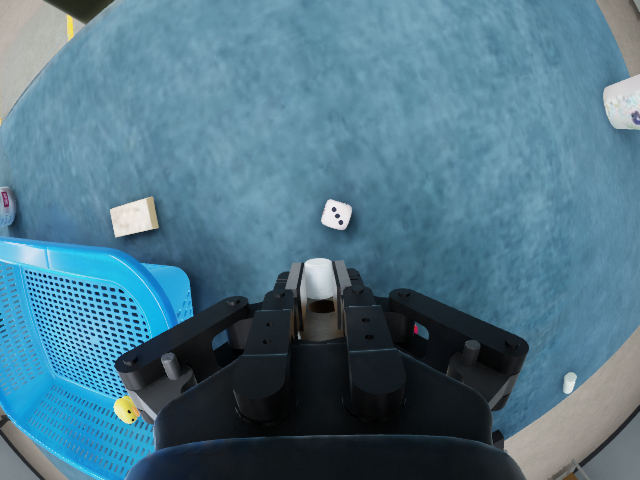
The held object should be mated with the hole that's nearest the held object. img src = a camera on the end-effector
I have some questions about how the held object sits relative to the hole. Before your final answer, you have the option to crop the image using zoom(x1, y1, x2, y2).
zoom(250, 230, 350, 330)
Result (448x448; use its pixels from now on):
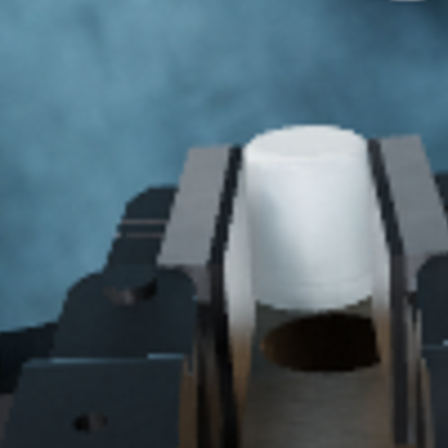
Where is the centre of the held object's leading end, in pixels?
[312, 285]
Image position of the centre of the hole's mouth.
[331, 342]
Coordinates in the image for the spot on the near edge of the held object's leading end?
[313, 311]
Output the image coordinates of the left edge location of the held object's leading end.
[247, 287]
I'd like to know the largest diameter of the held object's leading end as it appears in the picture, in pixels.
130 px
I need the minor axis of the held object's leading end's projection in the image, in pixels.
50 px
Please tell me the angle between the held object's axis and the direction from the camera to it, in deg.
67 deg
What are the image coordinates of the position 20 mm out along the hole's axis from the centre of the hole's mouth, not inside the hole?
[324, 195]
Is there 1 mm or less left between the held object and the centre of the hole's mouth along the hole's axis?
no
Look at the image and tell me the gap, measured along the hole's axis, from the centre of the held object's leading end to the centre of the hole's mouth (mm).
9.0 mm
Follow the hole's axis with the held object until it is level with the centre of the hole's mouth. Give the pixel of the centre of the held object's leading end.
[316, 350]
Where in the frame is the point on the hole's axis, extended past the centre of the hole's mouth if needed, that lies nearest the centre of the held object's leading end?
[328, 277]
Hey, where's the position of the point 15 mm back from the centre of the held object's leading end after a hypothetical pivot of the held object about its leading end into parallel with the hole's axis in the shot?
[306, 170]
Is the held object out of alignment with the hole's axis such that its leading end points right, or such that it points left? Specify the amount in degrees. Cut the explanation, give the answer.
0 deg
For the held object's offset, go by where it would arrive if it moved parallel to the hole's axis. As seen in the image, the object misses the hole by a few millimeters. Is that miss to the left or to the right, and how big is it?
To the left, 1.9 mm
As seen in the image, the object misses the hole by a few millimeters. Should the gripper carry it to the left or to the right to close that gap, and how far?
To the right, 1.9 mm
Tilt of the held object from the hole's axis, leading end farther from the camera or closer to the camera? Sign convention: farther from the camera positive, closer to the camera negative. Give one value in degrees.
1
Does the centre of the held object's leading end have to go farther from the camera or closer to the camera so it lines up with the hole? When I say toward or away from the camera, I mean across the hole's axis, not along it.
farther
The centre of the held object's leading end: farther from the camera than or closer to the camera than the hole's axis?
closer
